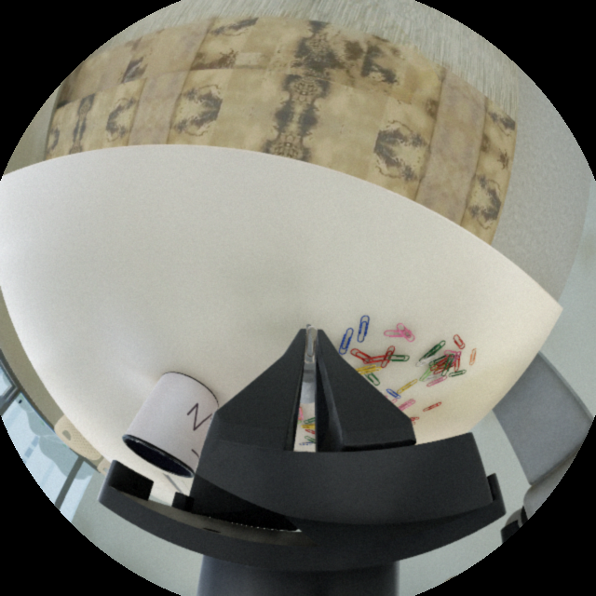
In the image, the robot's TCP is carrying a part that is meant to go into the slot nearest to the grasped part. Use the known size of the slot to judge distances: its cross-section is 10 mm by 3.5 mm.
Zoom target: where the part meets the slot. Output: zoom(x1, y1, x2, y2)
zoom(260, 310, 360, 410)
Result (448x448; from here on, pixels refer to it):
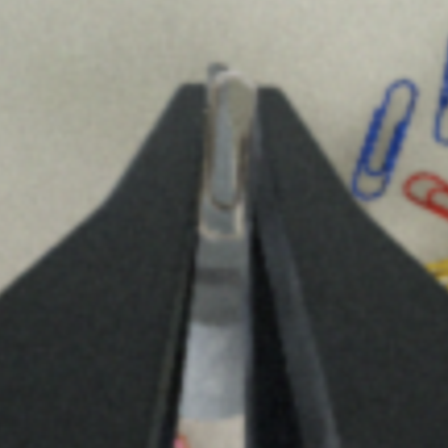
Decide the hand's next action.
Roll the part 16° counterclockwise, as seen from its tail end. Then guide it straight in.
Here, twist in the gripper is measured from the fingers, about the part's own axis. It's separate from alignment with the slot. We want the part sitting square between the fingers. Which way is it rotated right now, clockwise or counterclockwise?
Right now it's rotated clockwise, by 16°.
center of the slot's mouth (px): (214,276)
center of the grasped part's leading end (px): (219,241)
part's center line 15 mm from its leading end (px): (226,153)
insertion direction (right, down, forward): [-0.02, 0.90, 0.44]
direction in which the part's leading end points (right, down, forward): [-0.03, 0.89, 0.45]
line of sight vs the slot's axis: 45°
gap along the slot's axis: 7.5 mm
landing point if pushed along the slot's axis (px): (216,280)
